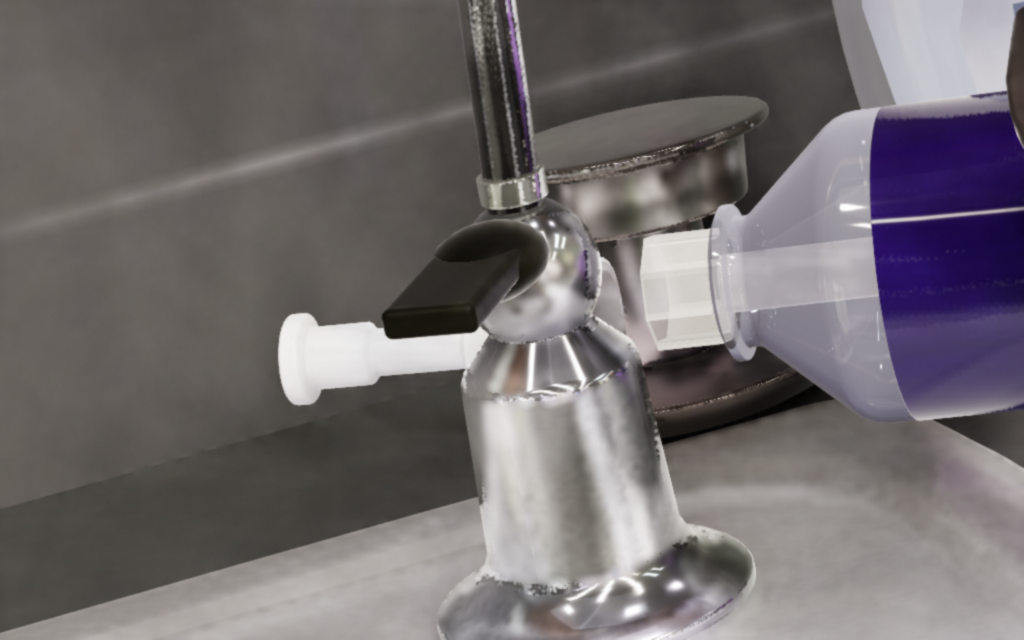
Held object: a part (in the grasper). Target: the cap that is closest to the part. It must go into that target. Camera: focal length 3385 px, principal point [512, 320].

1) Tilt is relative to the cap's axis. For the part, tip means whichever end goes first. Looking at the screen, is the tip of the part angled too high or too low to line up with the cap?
Too low
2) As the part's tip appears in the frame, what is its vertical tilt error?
Tip tilted down
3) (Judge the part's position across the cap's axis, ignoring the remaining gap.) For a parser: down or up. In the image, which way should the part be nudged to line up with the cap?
down
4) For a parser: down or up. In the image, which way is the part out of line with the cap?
up
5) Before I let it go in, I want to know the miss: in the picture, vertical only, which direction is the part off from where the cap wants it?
Up
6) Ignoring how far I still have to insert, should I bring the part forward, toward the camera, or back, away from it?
I should bring it forward.
